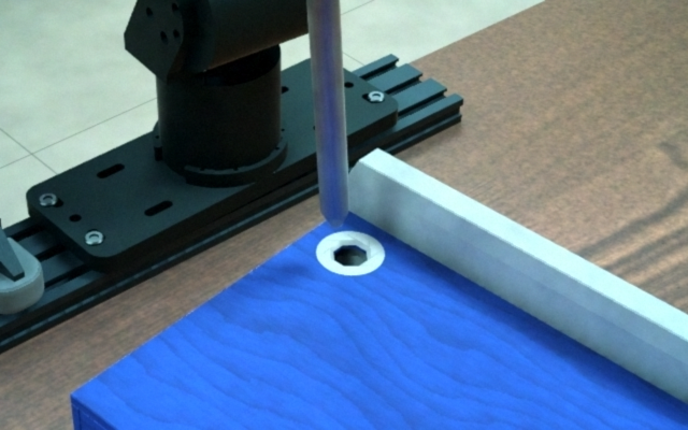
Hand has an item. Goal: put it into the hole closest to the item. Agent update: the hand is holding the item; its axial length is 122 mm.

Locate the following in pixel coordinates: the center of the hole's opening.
(350, 253)
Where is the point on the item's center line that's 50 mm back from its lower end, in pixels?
(327, 68)
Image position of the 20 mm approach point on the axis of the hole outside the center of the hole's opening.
(353, 192)
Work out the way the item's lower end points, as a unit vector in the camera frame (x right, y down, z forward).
[0.04, 0.73, 0.68]
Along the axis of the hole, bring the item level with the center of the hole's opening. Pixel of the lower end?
(334, 259)
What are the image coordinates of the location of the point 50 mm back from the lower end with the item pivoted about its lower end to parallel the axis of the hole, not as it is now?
(343, 58)
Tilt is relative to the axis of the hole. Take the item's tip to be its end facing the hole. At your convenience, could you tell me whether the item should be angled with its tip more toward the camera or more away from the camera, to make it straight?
Toward
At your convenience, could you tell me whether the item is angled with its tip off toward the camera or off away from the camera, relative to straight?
Away
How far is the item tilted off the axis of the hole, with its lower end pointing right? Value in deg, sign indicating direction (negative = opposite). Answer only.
4.2
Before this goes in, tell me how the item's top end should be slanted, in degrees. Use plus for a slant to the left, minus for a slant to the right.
-4.2°
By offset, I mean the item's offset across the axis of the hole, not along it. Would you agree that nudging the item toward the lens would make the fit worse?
Yes
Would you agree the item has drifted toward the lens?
Yes
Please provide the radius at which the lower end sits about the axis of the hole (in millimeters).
5.0 mm
